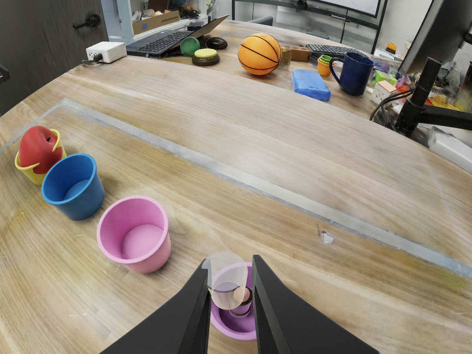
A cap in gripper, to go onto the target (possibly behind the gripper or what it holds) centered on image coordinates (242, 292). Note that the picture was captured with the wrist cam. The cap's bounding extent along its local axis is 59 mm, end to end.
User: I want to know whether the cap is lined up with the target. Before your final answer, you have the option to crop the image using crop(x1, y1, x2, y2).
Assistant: crop(180, 250, 280, 350)
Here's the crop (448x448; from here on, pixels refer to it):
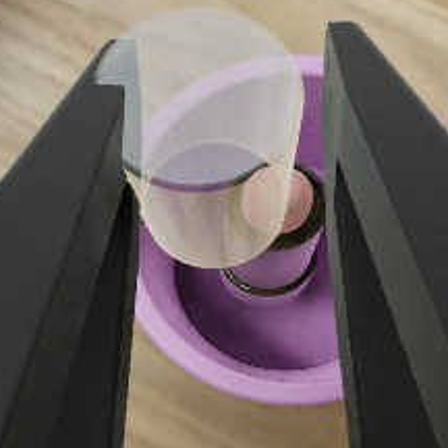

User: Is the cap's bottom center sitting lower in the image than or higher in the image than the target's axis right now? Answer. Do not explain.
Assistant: lower

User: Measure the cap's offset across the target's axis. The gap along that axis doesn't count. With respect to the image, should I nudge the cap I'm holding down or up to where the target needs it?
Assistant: up

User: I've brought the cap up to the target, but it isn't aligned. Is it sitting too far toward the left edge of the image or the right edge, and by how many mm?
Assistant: The left edge, 9.2 mm

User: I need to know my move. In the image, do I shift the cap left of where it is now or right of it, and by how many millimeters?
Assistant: Right of it, 9.2 mm

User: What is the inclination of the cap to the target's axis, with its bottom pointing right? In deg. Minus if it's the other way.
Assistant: 1

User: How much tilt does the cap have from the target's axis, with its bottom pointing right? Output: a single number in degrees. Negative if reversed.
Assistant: 1

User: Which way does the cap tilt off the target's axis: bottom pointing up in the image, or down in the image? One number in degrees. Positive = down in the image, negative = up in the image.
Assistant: -2
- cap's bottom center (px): (214, 205)
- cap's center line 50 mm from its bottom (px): (207, 117)
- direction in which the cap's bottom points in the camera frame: [-0.02, 0.63, 0.78]
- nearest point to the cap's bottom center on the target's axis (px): (279, 187)
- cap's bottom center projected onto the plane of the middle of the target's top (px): (214, 206)
